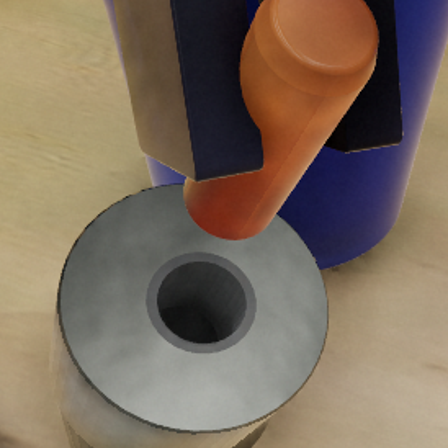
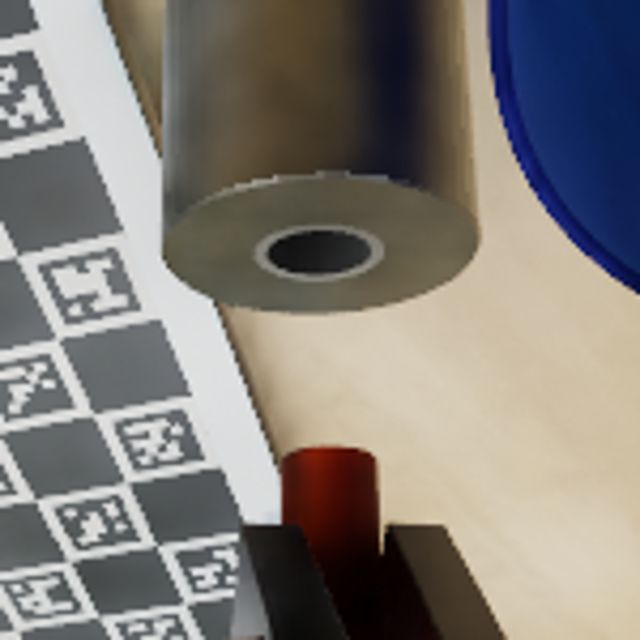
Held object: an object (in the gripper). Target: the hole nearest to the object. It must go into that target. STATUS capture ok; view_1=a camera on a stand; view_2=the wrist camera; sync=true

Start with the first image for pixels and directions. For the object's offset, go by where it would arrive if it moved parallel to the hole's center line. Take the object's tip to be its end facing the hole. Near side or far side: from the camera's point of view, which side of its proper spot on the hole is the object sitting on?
Far side
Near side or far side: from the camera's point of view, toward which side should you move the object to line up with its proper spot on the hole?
Near side
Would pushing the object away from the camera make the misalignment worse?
Yes
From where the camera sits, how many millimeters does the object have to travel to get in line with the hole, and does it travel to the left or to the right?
3.6 mm, to the right
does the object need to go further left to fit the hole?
no
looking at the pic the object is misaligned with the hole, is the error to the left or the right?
to the left
